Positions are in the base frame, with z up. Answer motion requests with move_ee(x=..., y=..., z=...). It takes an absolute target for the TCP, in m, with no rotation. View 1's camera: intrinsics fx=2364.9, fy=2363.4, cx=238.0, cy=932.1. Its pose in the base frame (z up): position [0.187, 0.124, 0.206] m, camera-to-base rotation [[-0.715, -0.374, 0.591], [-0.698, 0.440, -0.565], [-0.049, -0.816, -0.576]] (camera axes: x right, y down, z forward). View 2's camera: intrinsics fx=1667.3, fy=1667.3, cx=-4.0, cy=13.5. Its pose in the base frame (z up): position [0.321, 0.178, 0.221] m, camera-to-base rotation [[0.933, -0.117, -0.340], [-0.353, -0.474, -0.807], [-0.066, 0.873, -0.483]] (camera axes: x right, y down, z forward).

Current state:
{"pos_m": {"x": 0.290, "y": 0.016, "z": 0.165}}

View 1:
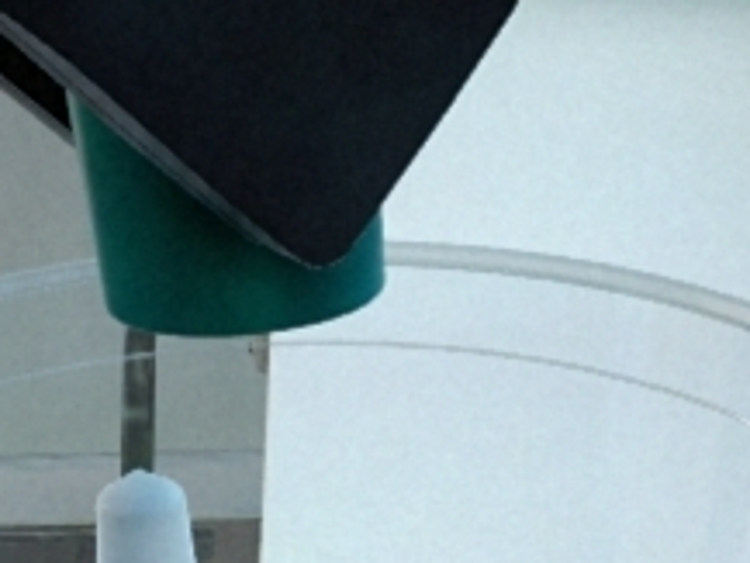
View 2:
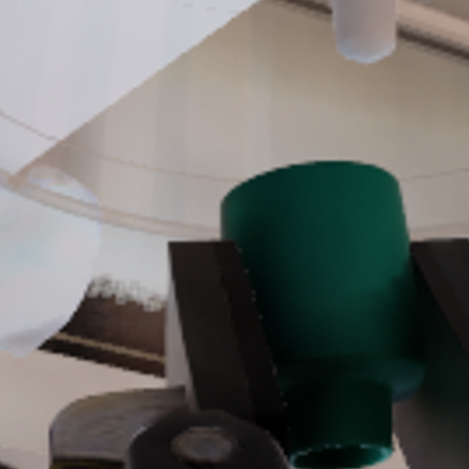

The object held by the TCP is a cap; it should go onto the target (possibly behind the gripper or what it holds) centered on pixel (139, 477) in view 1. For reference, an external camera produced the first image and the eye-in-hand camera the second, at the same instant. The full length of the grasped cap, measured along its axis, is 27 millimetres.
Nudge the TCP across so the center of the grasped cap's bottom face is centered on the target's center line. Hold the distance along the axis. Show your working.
Now at {"x": 0.290, "y": 0.016, "z": 0.165}
Move by {"x": 0.007, "y": 0.004, "z": 0.000}
x: 0.290 + 0.007 = 0.297
y: 0.016 + 0.004 = 0.020
z: 0.165 + 0.000 = 0.165
Answer: move_ee(x=0.297, y=0.020, z=0.165)
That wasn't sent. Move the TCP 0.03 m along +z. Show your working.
Now at {"x": 0.290, "y": 0.016, "z": 0.165}
Move by {"x": 0.000, "y": 0.000, "z": 0.030}
x: 0.290 + 0.000 = 0.290
y: 0.016 + 0.000 = 0.016
z: 0.165 + 0.030 = 0.195
Answer: move_ee(x=0.290, y=0.016, z=0.195)
